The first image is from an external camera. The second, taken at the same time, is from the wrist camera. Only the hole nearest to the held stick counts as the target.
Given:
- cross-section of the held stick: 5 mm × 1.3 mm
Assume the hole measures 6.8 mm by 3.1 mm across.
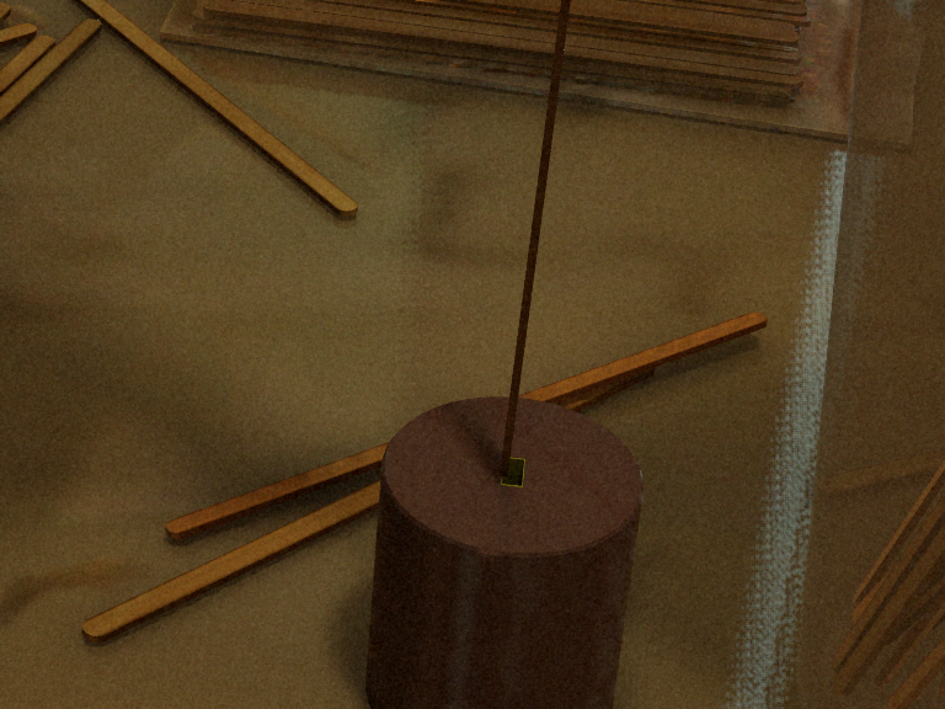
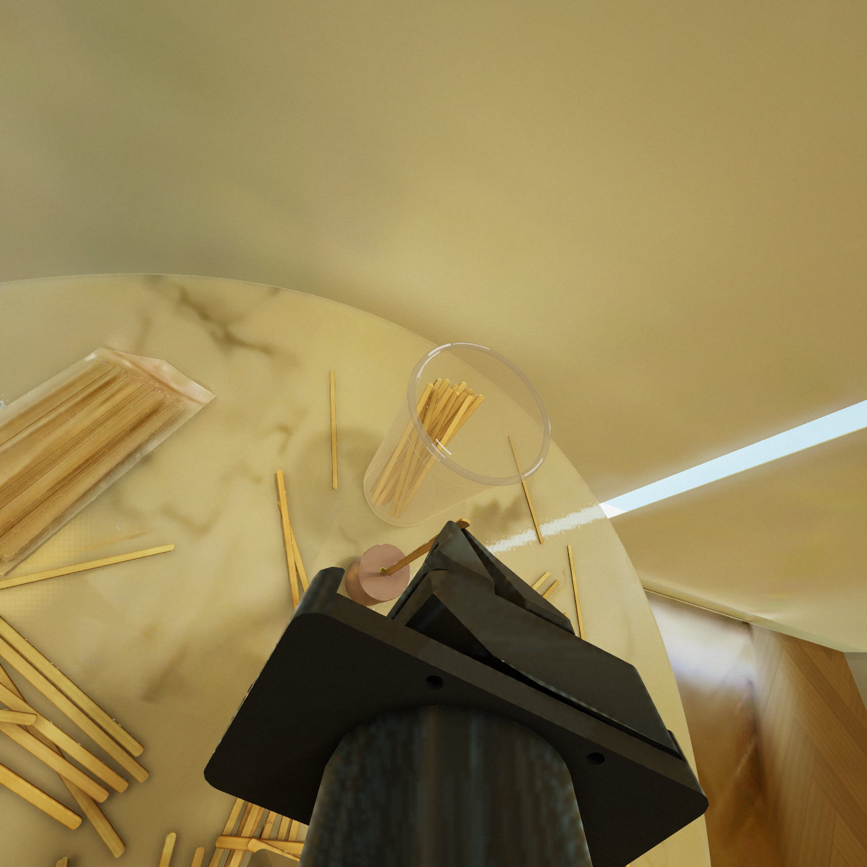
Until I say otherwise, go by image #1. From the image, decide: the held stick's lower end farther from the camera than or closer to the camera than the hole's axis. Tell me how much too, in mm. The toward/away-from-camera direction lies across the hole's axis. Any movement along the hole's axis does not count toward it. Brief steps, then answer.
Image #1: leading end at [503, 474], hole at [513, 471]
Image #2: leading end at [385, 573], hole at [385, 571]
Let g be the gap along the axis, d the offset away from image #1's camera, and s the offset to the right in image #1
s ≈ -1.4 mm
In image #1 it looks -0.5 mm out along the axis: 0.8 g + 0.6 d = -0.5
In image #2 it looks -0.1 mm out along the axis: 0.33 g - 0.62 d + 0.71 s = -0.1
Solving: g = 0.3 mm, d = -1.3 mm
So: Closer, 1.3 mm
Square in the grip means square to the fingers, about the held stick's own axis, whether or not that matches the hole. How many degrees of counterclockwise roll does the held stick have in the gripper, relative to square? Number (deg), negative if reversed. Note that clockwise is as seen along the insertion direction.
0
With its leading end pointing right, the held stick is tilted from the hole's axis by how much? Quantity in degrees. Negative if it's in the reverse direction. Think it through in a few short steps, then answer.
Leading end at [503, 474]
50 mm back along its center line: [540, 191]
If it were straight, that would be at [533, 197]
The difference has a component of 6.9 px right
At about 6.93 px/mm, that's 6.9 / 6.93 = 1.0 mm
Its rear end leans asin(1.0 / 50) = 1° that way, so its leading end points left
So: -1
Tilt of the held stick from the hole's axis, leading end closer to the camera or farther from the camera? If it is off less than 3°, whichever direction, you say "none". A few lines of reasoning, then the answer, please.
Leading end at [503, 474]
50 mm back along its center line: [540, 191]
If it were straight, that would be at [533, 197]
The difference has a component of 6.9 px farther from the camera
At about 3.56 px/mm, that's 6.9 / 3.56 = 1.9 mm
Its rear end leans asin(1.9 / 50) = 2° that way, so its leading end points closer to the camera
So: none
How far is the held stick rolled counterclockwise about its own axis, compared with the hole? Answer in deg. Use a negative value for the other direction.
-1
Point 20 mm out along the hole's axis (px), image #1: [524, 366]
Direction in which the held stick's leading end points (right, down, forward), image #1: [-0.10, 0.84, 0.53]
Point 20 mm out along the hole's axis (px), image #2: [393, 567]
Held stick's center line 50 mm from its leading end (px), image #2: [407, 559]
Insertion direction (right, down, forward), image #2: [-0.41, 0.45, 0.79]
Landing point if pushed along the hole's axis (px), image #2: [385, 573]
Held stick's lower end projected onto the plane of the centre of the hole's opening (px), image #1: [503, 475]
